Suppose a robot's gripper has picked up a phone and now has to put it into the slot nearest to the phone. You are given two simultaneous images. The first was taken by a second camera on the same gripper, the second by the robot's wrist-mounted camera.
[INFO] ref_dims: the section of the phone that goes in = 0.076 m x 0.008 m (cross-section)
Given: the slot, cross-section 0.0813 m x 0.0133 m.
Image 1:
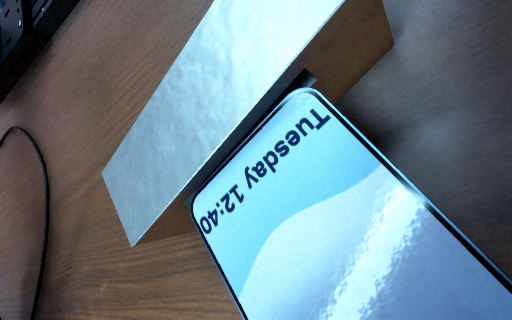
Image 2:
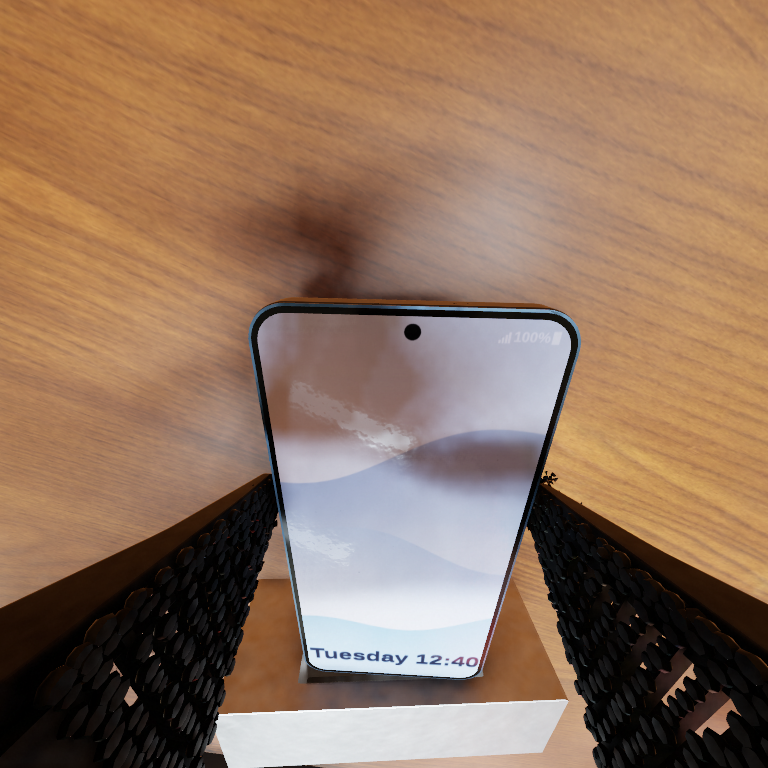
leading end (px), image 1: (242, 148)
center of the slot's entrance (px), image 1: (244, 147)
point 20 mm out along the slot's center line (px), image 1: (270, 183)
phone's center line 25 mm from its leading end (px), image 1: (275, 194)
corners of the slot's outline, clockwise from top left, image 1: (304, 67), (318, 78), (202, 202), (181, 205)
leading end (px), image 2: (391, 664)
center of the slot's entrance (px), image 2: (391, 661)
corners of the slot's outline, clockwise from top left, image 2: (304, 646), (474, 641), (484, 676), (297, 683)
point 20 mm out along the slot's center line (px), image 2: (393, 634)
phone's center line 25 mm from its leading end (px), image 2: (393, 633)
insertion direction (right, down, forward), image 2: [-0.04, 0.93, 0.37]
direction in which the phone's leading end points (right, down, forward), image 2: [-0.02, 0.91, 0.41]
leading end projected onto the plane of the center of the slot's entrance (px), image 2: (391, 665)
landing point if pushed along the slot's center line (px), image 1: (242, 146)

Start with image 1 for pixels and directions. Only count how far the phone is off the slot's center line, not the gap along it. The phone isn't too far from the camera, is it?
No, it isn't.

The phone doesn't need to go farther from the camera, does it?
Yes, it does.

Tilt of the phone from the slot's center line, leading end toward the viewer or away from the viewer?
away

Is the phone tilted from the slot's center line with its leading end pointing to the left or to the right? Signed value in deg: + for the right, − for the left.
0

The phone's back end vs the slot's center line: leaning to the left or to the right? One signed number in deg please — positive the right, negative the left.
0

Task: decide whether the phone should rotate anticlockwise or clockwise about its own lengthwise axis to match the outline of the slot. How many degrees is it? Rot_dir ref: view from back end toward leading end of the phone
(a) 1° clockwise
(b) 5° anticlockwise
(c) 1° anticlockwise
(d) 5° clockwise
b

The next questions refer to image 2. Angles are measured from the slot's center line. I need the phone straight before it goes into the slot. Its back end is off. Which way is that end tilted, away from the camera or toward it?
Toward the camera.

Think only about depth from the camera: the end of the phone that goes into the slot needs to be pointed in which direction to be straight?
Toward the camera
